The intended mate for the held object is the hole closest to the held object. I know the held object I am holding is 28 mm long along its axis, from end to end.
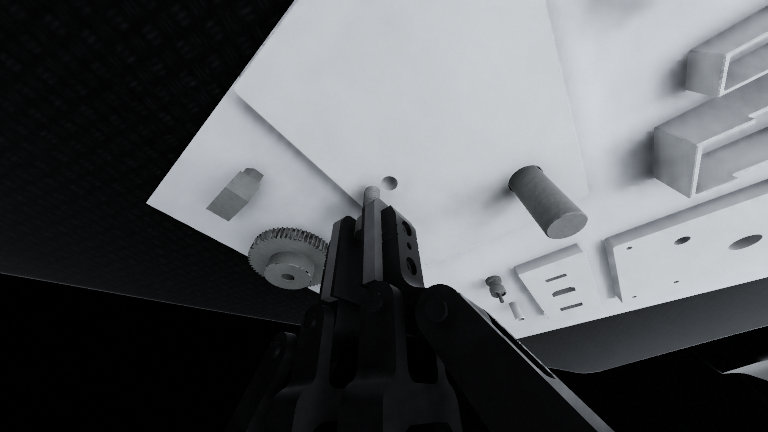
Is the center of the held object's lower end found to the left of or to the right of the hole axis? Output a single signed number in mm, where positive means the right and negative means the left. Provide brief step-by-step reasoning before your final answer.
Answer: Leading end at [372, 191], hole at [389, 183]
Gap along the axis ≈ 5.5 mm
Pushed straight in, it lands at [372, 185]
Its miss has a component of 16.5 px to the left
Scale that way ≈ 1.88 px/mm
Offset = 16.5 / 1.88 = 8.8 mm
Answer: -8.8
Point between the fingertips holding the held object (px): [369, 232]
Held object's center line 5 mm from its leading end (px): [371, 198]
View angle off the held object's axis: 45 degrees
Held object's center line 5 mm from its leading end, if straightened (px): [371, 197]
